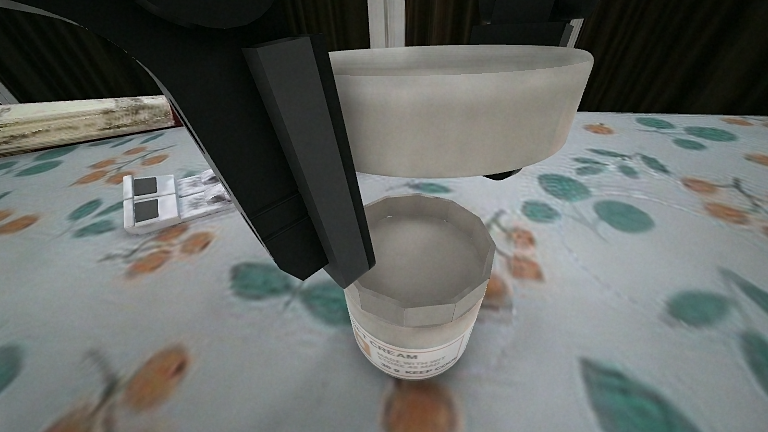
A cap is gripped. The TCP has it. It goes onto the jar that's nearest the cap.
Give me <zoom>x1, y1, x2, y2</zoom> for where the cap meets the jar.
<zoom>270, 30, 670, 430</zoom>
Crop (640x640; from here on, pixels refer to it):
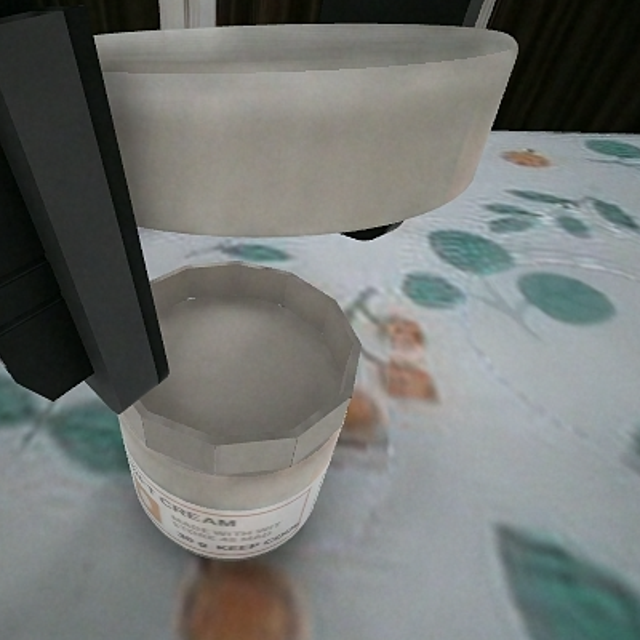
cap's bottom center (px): [241, 147]
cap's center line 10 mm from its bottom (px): [245, 64]
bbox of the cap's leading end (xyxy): [36, 106, 473, 239]
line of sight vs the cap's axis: 75°
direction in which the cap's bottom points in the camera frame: [0.03, 0.81, 0.58]
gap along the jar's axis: 36.1 mm
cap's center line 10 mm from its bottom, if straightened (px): [245, 65]
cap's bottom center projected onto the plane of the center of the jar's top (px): [232, 333]
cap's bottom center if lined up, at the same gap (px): [237, 146]
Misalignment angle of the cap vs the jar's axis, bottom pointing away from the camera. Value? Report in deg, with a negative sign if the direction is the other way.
-4
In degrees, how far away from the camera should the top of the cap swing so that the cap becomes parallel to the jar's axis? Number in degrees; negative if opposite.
-4
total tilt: 4°
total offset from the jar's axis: 0.7 mm
